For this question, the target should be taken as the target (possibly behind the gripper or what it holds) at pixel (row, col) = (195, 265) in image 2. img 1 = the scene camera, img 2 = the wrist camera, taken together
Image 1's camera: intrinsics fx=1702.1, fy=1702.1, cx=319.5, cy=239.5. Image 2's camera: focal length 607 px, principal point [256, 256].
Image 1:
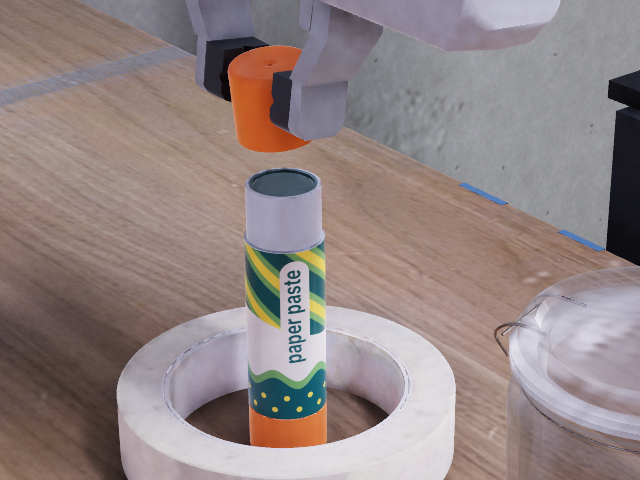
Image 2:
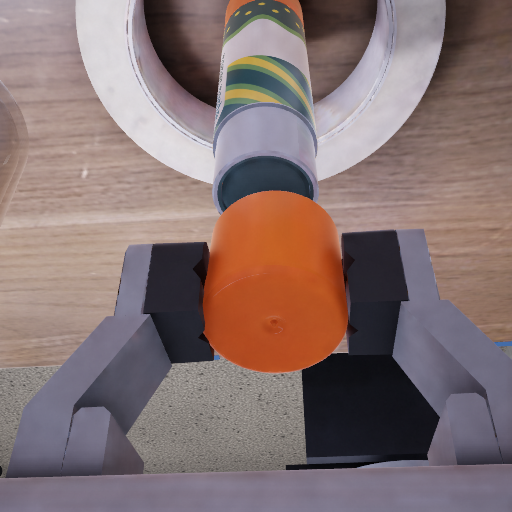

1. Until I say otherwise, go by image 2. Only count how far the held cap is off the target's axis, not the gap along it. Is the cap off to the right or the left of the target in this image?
The right
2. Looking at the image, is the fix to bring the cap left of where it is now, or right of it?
The fix is to bring it left.
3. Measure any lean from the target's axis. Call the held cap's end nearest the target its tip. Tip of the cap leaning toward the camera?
No
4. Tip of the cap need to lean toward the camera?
Yes
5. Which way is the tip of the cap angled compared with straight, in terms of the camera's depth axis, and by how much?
Away from the camera, 7°
